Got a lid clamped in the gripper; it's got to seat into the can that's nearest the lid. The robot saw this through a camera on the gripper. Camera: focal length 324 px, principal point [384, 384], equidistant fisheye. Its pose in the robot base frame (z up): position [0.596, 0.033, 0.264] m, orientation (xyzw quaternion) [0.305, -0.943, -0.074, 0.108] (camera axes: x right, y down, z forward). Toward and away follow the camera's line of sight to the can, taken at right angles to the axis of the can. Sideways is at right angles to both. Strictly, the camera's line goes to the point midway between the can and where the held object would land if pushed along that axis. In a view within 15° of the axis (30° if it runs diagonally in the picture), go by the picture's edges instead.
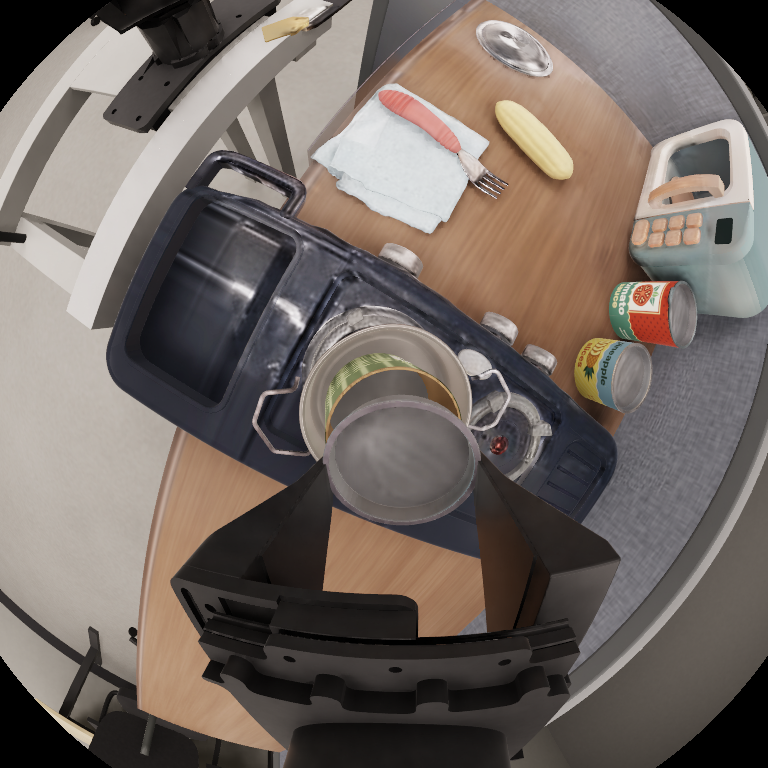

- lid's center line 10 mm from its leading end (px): [401, 471]
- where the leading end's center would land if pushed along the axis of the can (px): [397, 447]
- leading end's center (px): [401, 456]
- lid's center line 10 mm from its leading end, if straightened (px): [407, 466]
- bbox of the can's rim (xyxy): [328, 370, 459, 493]
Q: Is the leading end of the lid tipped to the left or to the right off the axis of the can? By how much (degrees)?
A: right, 16.2°
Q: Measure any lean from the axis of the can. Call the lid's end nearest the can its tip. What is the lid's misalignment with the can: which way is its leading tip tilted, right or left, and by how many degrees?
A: Right, 16.2 degrees
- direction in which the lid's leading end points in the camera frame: [0.06, -0.39, 0.92]
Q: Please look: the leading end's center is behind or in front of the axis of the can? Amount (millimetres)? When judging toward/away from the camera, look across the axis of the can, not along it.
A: behind, 5.3 mm
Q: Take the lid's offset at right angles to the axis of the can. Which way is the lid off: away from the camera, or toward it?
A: away
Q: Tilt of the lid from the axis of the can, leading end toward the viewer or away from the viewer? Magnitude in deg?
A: toward, 4.7°
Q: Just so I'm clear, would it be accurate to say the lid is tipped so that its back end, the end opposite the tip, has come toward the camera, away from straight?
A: No
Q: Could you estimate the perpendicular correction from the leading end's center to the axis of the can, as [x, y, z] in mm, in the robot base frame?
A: [3.9, -4.1, 0.0]
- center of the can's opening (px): [396, 436]
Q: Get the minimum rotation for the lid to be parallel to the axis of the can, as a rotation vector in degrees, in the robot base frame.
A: [17, -3, 0]
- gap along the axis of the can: 9.6 mm
